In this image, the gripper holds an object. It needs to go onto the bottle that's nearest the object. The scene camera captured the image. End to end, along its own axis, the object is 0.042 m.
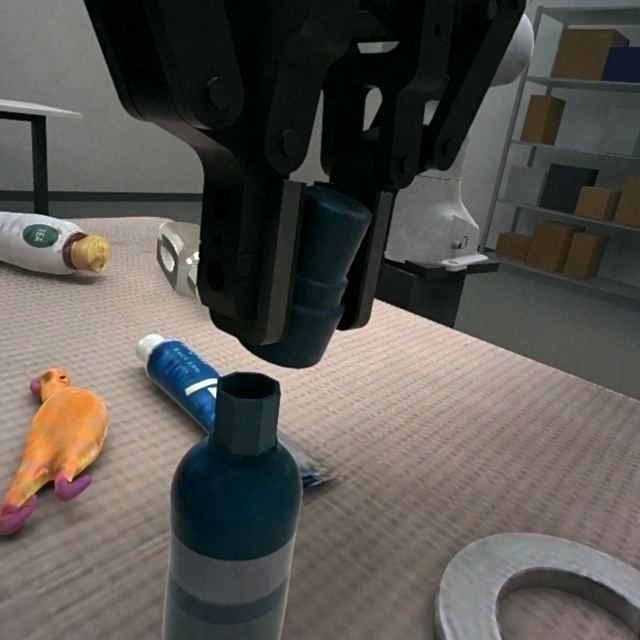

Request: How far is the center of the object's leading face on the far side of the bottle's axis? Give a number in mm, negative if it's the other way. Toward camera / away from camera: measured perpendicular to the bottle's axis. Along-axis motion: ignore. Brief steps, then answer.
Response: Bottom at (278, 342), bottle at (249, 385)
Gap along the axis ≈ 15.2 mm
Pushed straight on, it lands at (272, 393)
Its miss has a component of 5.1 px to the near side
Scale that way ≈ 1.67 px/mm
Offset = 5.1 / 1.67 = 3.1 mm
Answer: -3.1
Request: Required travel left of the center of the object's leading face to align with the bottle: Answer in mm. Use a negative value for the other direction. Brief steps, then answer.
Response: Bottom at (278, 342), bottle at (249, 385)
Gap along the axis ≈ 15.2 mm
Pushed straight on, it lands at (272, 393)
Its miss has a component of 23.7 px right
Scale that way ≈ 3.6 px/mm
Offset = 23.7 / 3.6 = 6.6 mm
Answer: 6.6
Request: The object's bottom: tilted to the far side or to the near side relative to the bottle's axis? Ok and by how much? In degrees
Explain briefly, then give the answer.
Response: If it were straight, the object would be seen about 68° from end-on
It's seen about 59° from end-on
Its tail end leans 68 - 59 = 9° to the near side, so its bottom points to the far side
Answer: far side, 9°
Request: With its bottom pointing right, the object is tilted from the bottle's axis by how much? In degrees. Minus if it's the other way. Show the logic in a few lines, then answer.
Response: Bottom at (278, 342)
30 mm back along its center line: (316, 243)
If it were straight, that would be at (291, 232)
The difference has a component of 25.6 px right
At about 4.06 px/mm, that's 25.6 / 4.06 = 6.3 mm
Its tail end leans asin(6.3 / 30) = 12° that way, so its bottom points left
Answer: -12
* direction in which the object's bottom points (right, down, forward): [-0.35, 0.82, 0.45]
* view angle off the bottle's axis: 63°
